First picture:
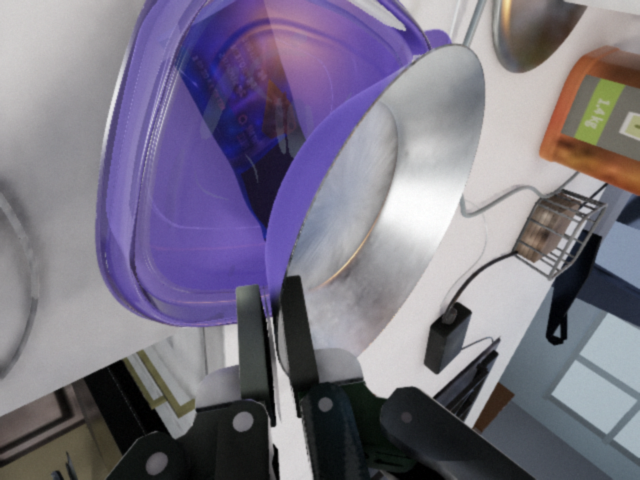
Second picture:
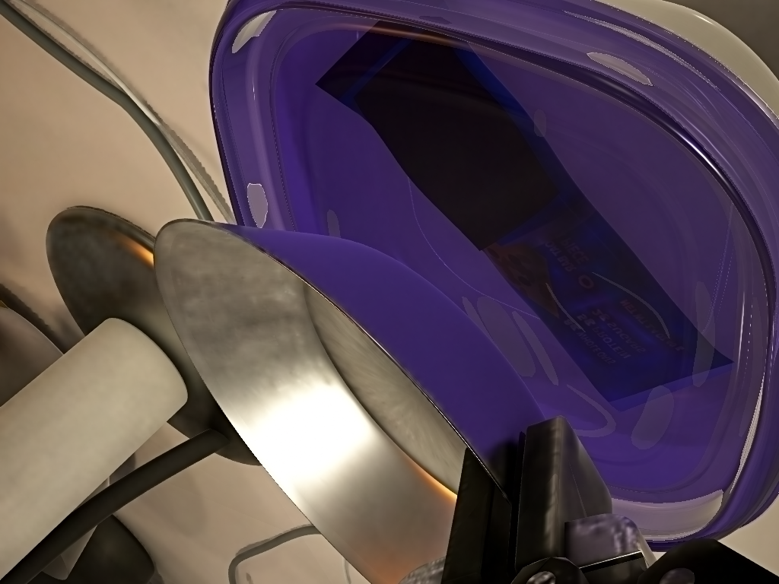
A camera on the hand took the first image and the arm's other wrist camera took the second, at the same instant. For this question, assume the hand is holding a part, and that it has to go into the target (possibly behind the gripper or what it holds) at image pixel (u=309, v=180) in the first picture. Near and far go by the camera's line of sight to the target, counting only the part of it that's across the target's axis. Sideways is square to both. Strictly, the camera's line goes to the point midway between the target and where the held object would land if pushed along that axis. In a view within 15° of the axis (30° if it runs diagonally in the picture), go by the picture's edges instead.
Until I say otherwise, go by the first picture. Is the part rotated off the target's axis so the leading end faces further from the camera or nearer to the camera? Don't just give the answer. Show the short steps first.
If it were straight, the part would be seen about 54° from end-on
It's seen about 62° from end-on
Its back end leans 62 - 54 = 8° further from the camera, so its leading end points nearer to the camera
Answer: Nearer
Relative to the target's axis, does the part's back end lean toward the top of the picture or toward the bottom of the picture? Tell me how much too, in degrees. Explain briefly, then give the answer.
Leading end at x=339, y=202
20 mm back along its center line: x=379, y=222
If it were straight, that would be at x=374, y=225
The difference has a component of 5.0 px toward the top of the picture
At about 2.58 px/mm, that's 5.0 / 2.58 = 1.9 mm
Its back end leans asin(1.9 / 20) = 5° that way, so its leading end points toward the bottom of the picture
Answer: 5° up
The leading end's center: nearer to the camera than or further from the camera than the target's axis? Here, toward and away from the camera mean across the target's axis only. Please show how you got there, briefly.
The first picture: leading end at x=339, y=202, target at x=309, y=180
The second picture: leading end at x=424, y=385, target at x=458, y=305
Let g be the gap along the axis, d the offset away from the first picture's camera, and s the offset downward in the first picture
s ≈ 0.8 mm
In the first picture it looks 15.0 mm out along the axis: 0.76 g + 0.65 d = 15.0
In the second picture it looks 7.0 mm across the axis (right is positive): -0.97 d - 0.22 s = 7.0
Solving: g = 26.1 mm, d = -7.4 mm
Answer: Nearer
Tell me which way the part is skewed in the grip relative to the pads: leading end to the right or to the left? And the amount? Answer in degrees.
40° left
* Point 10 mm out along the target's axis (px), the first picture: x=323, y=189
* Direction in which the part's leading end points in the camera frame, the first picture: [-0.77, -0.44, 0.46]
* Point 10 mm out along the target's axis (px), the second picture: x=436, y=329
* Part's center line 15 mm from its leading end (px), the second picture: x=381, y=425
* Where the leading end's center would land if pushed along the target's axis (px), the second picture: x=482, y=319
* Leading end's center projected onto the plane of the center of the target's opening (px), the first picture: x=299, y=176
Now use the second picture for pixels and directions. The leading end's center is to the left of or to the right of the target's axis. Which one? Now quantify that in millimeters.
7.0 mm right
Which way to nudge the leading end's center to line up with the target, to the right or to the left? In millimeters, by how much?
7.0 mm left
